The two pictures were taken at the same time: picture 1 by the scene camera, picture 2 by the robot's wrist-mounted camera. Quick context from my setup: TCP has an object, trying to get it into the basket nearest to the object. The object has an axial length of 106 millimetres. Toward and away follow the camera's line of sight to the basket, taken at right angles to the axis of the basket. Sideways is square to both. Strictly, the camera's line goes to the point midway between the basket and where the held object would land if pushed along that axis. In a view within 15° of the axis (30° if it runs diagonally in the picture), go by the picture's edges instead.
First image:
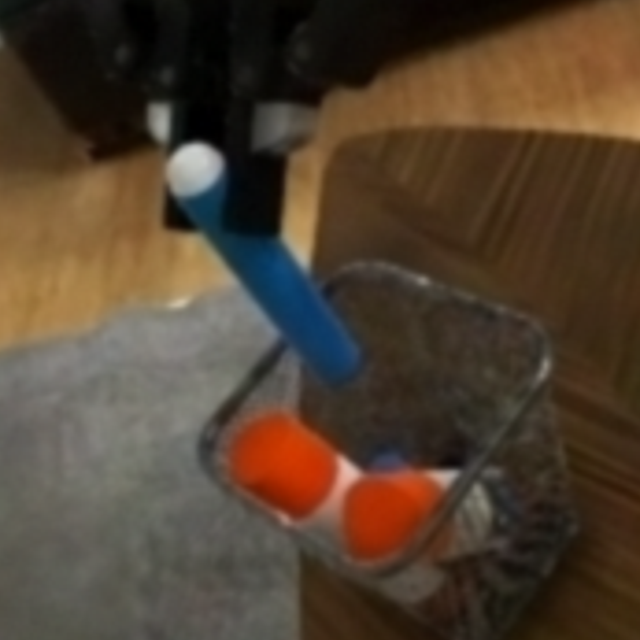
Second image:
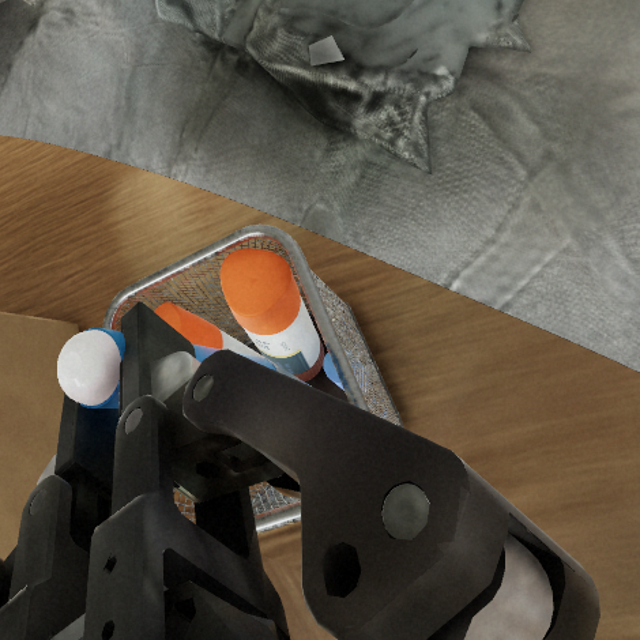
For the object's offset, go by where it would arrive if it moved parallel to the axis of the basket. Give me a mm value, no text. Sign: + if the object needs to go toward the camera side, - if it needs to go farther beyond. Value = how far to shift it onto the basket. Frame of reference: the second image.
-17
